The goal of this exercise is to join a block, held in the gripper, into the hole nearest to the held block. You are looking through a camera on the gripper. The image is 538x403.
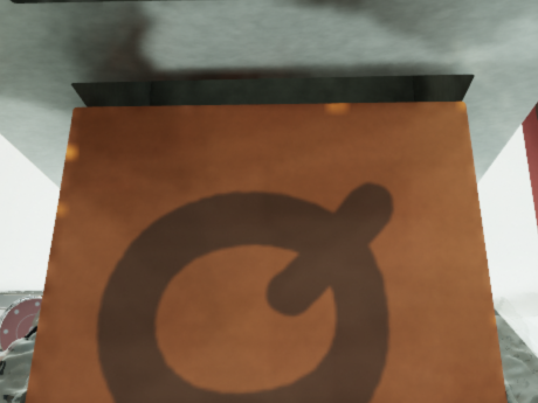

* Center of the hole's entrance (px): (279, 142)
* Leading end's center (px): (278, 179)
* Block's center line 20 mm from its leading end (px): (277, 311)
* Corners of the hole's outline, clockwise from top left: (69, 82), (475, 74), (422, 182), (145, 189)
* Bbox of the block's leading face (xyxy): [71, 96, 465, 238]
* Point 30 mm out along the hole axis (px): (281, 342)
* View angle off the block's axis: 66 deg
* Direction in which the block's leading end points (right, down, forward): [-0.02, -0.85, 0.53]
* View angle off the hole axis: 71 deg
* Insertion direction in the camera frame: [-0.03, -0.91, 0.41]
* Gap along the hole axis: 6.2 mm
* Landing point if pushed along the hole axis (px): (277, 141)
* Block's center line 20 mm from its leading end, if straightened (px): (279, 315)
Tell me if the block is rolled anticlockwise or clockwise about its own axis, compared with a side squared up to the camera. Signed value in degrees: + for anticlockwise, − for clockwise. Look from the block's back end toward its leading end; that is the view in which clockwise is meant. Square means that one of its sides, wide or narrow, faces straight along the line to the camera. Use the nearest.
+3
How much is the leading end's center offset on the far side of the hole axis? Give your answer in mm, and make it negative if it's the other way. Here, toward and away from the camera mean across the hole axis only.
-0.3
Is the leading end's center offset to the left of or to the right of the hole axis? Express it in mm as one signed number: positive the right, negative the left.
-0.3
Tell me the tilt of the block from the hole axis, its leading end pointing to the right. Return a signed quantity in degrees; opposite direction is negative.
+1
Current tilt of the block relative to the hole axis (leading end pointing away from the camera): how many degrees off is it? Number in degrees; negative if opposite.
+8
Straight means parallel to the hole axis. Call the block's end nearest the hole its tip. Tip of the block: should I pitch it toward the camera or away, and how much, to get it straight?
Toward, 8°
